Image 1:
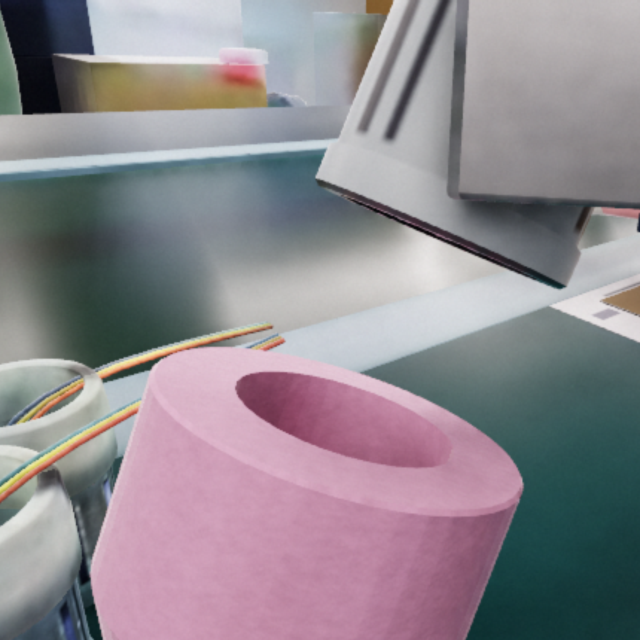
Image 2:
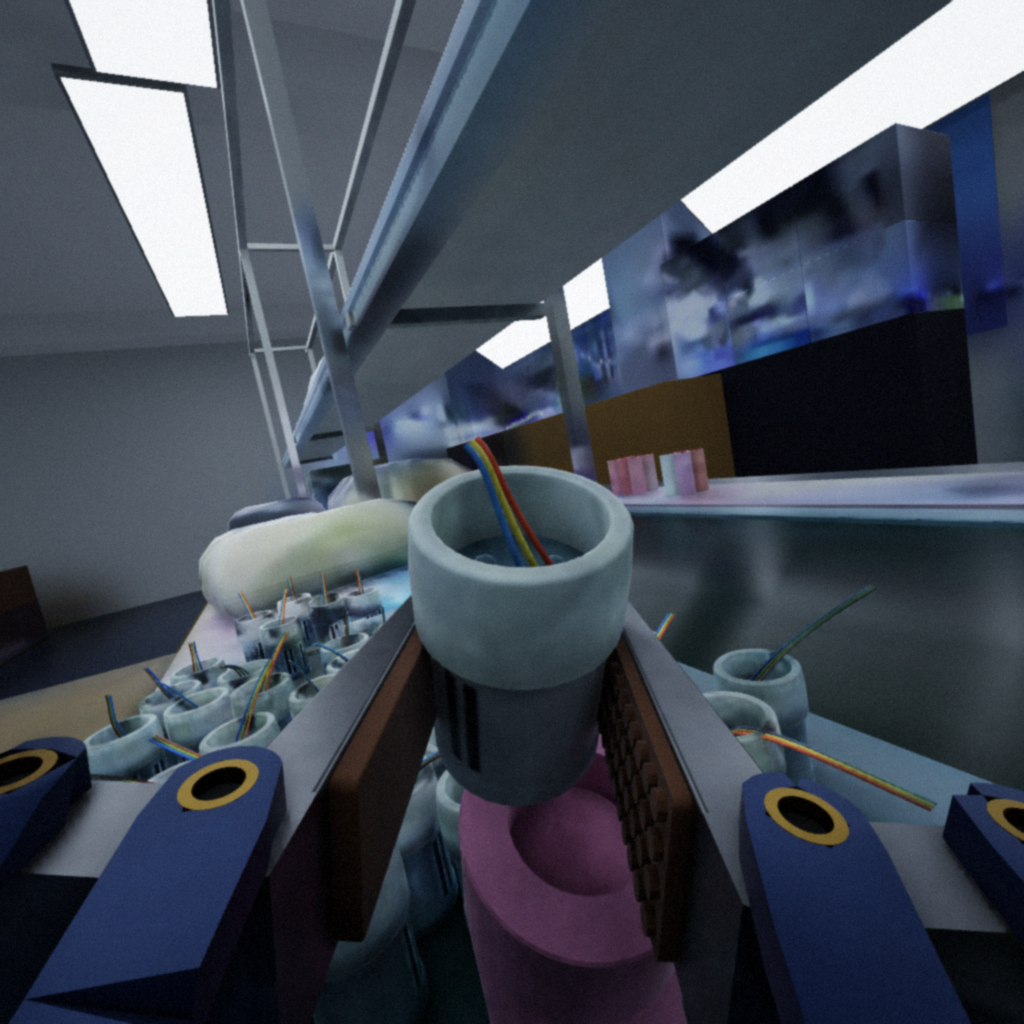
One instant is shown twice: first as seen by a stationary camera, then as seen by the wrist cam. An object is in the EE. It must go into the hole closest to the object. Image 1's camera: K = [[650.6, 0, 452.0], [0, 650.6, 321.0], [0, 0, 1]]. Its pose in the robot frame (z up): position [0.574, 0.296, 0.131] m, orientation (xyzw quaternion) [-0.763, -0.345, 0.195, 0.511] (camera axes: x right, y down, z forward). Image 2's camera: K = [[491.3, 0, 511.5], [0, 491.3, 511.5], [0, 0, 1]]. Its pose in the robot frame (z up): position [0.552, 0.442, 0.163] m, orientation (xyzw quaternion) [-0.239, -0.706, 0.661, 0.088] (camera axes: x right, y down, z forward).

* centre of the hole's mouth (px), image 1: (348, 414)
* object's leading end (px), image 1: (440, 238)
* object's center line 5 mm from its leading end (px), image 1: (456, 201)
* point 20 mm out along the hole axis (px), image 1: (391, 292)
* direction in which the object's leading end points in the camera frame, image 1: [-0.39, 0.92, 0.09]
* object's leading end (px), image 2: (516, 725)
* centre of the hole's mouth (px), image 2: (579, 812)
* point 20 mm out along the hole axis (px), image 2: (585, 757)
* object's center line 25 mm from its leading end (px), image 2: (518, 638)
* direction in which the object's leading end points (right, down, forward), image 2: [-0.01, 0.86, 0.51]
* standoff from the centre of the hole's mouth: 30 mm
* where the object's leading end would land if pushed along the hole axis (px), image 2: (515, 812)
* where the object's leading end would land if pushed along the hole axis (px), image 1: (363, 455)
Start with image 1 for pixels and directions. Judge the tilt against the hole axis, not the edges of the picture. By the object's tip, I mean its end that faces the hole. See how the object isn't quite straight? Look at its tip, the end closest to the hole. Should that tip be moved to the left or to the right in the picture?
Right
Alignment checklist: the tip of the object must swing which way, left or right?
right
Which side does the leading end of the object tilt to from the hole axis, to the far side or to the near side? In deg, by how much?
1 degree to the near side
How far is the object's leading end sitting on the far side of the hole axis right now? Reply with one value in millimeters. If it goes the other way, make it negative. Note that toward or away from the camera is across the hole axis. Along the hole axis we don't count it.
-15
